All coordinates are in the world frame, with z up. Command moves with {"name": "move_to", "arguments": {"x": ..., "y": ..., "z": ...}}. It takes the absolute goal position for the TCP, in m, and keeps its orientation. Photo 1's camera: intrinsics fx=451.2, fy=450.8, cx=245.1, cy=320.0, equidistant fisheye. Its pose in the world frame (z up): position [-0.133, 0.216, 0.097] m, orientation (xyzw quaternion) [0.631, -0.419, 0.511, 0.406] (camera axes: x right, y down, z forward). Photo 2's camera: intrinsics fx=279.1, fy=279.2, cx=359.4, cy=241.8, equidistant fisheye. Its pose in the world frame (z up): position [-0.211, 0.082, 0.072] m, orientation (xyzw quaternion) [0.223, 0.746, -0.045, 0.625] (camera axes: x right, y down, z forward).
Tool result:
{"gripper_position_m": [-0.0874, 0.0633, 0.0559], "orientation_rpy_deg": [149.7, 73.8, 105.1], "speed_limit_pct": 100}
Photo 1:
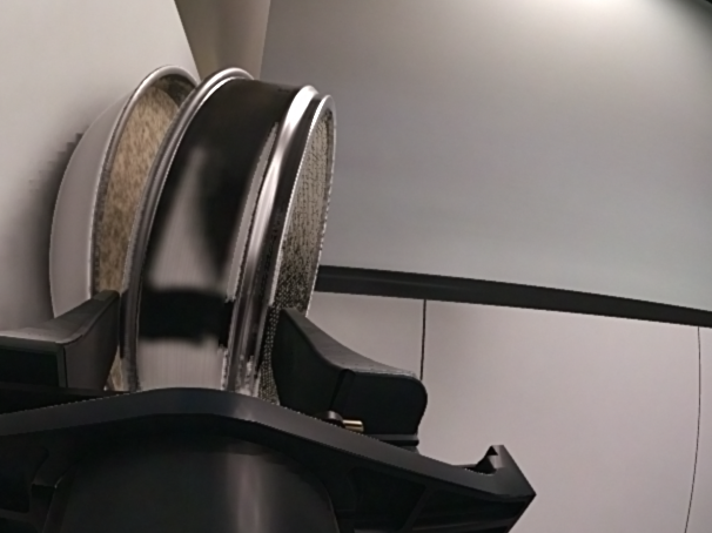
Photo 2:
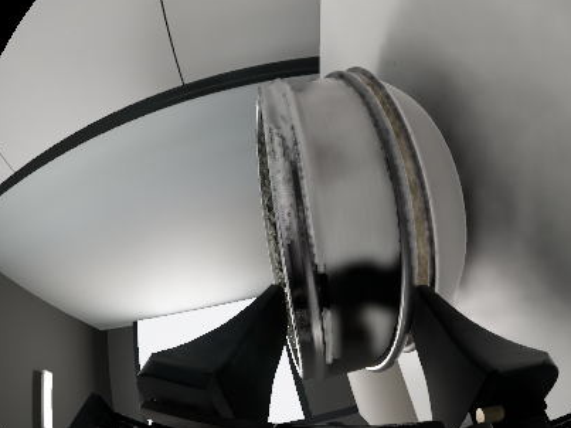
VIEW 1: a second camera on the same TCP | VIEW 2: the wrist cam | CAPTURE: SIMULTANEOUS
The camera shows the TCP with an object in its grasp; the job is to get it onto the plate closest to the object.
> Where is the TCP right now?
[-0.0874, 0.0633, 0.0559]

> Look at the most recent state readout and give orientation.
[149.7, 73.8, 105.1]
